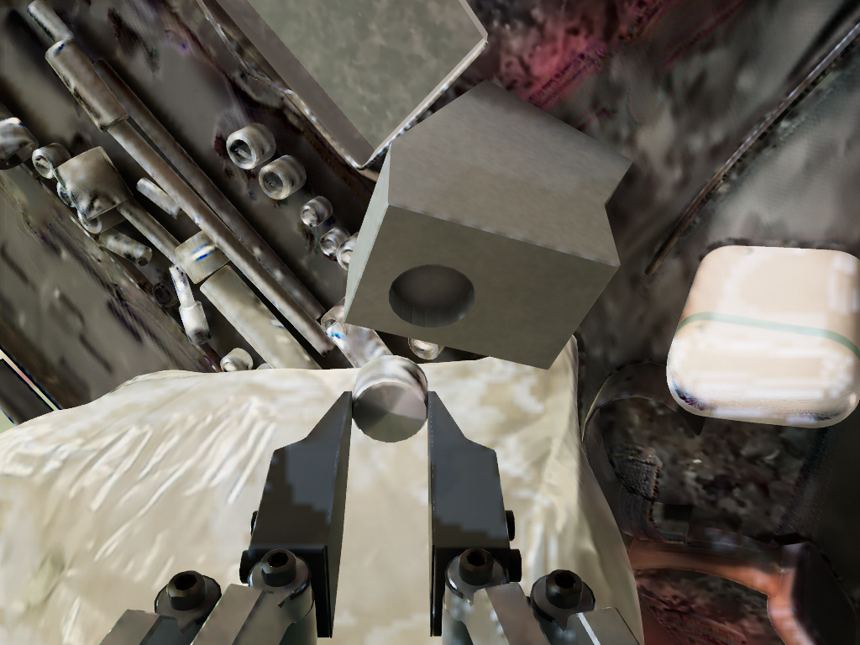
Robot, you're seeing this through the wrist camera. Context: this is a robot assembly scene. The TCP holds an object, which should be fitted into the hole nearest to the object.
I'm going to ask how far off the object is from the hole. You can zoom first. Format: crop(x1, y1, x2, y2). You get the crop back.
crop(260, 240, 560, 540)
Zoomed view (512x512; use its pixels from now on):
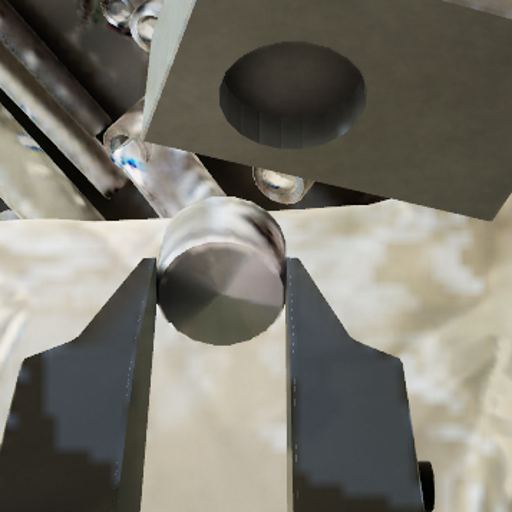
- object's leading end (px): (223, 248)
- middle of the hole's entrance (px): (292, 97)
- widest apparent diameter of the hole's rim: 147 px
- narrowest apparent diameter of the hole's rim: 106 px
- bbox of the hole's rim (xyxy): [219, 42, 366, 148]
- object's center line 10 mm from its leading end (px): (221, 286)
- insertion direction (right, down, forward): [0.00, -0.71, 0.70]
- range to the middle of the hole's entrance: 20.0 cm
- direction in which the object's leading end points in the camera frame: [-0.02, -0.46, 0.89]
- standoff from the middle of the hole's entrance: 24.1 mm
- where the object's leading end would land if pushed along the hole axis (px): (228, 131)
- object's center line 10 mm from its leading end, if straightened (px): (221, 303)
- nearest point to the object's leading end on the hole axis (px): (293, 214)

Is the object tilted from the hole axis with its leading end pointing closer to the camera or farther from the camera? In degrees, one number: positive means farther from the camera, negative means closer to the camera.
18

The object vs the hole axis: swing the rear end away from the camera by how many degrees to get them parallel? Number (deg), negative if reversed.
18

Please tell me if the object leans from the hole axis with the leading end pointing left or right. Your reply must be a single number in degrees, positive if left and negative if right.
0

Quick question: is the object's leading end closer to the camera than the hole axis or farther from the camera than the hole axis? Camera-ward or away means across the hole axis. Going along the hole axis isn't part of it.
farther

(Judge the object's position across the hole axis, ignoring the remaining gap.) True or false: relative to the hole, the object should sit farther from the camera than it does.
False
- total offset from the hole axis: 12.5 mm
